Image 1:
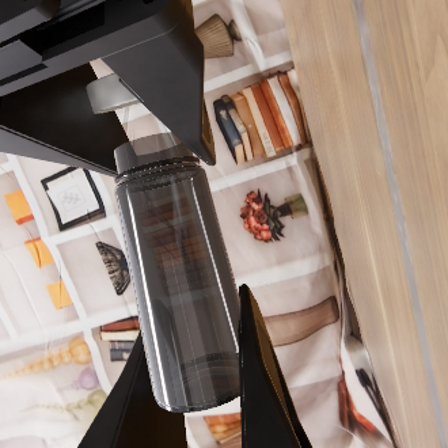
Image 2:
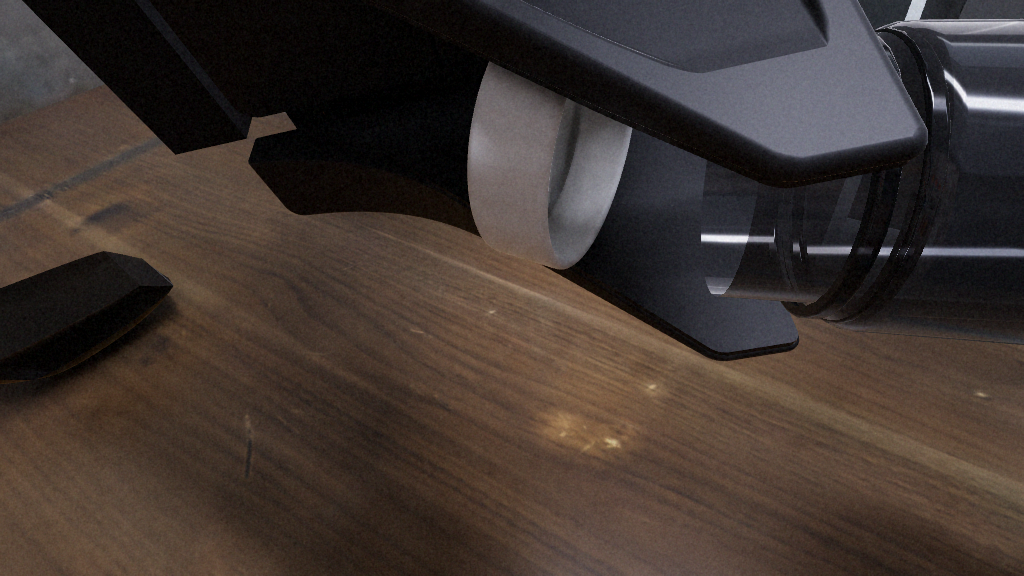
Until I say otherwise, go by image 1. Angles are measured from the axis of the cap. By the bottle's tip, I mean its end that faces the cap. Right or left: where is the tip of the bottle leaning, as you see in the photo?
right

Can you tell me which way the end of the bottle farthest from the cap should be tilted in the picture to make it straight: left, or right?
Right

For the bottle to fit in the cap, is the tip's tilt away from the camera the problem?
Yes

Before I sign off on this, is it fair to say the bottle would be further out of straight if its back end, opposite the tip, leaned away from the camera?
No

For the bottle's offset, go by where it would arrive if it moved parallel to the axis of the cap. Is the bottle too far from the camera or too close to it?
Too far from the camera, by 0.7 mm.

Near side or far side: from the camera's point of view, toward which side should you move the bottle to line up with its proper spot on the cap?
Near side
